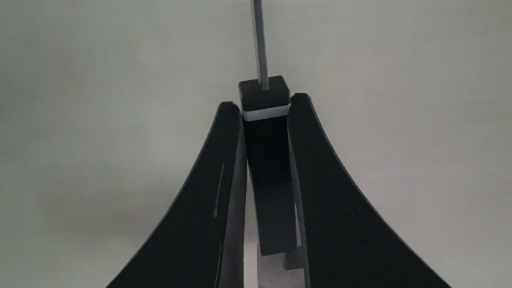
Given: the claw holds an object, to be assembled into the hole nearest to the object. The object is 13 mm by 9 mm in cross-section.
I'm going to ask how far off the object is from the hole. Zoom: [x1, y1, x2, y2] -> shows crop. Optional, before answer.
[200, 98, 390, 288]
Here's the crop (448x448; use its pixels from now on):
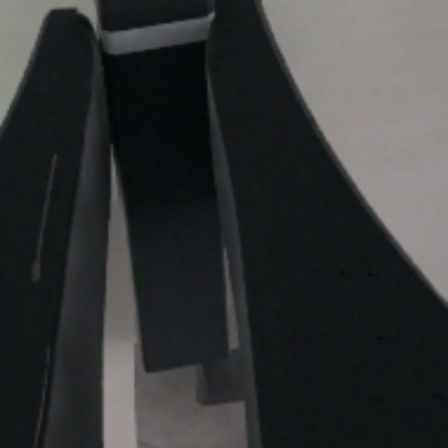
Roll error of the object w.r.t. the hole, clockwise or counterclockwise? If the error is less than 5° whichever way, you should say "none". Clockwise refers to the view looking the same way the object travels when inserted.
Counterclockwise
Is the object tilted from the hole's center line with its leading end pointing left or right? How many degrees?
6° left
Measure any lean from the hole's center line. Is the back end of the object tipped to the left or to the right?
right
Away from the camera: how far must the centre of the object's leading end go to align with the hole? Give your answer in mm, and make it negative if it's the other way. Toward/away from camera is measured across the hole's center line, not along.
+3.2
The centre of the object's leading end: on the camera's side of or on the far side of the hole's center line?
Camera's side
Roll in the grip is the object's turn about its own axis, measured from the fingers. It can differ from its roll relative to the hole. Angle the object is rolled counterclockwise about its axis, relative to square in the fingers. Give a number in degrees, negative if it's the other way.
+11
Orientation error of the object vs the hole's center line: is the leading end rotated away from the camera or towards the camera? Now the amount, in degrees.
1° away
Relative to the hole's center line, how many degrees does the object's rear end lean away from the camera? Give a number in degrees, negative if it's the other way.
-1
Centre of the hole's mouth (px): (239, 373)
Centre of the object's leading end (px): (182, 347)
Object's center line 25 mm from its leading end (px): (171, 222)
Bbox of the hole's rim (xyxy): [192, 341, 290, 407]
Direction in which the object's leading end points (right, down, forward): [0.09, 0.81, 0.58]
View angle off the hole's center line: 40°
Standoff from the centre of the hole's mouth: 12.3 mm
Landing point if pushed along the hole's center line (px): (196, 400)
